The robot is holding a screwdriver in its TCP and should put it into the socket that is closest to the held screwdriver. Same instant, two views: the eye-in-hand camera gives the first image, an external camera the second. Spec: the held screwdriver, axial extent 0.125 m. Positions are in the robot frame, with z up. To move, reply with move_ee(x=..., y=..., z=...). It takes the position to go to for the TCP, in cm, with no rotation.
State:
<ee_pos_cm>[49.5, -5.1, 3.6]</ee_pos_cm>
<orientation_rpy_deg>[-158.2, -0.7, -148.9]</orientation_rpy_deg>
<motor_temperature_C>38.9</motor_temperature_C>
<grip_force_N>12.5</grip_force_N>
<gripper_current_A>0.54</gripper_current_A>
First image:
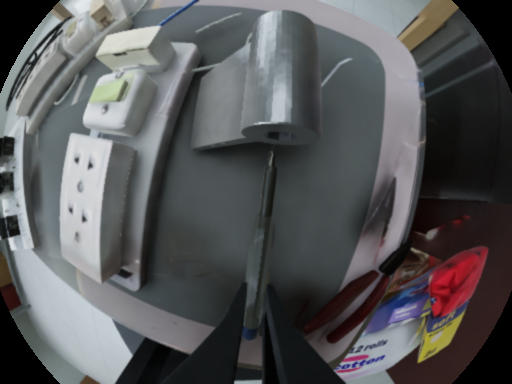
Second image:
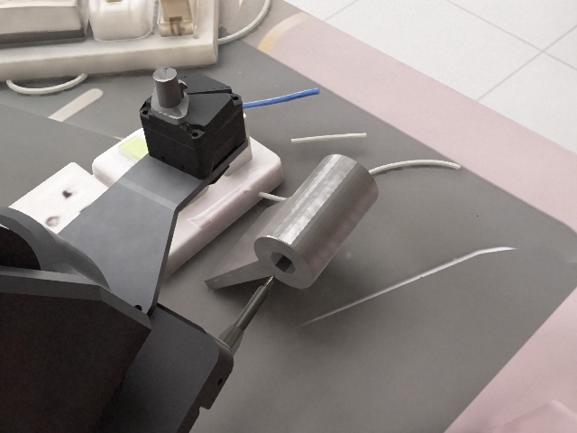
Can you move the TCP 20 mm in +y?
move_ee(x=49.5, y=-3.1, z=3.6)
